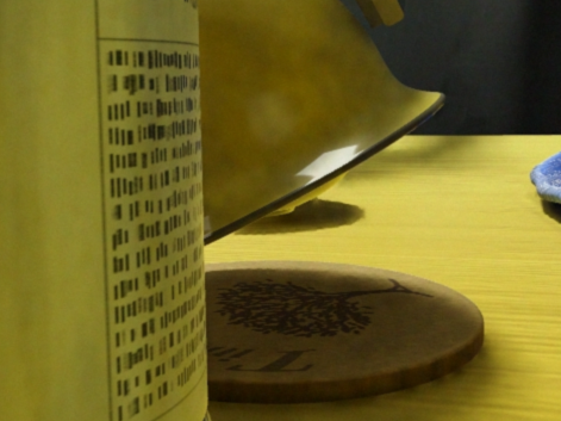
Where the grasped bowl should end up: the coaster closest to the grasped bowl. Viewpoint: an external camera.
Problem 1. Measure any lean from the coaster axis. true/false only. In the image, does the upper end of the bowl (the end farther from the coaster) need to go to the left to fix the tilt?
false
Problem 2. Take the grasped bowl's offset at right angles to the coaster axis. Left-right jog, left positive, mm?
-0.9 mm
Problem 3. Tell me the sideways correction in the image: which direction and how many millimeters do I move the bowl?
Right, 0.9 mm
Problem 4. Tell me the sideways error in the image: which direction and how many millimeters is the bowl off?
Left, 0.9 mm
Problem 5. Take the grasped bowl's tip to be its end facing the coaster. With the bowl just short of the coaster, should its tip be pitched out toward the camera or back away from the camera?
Back away from the camera
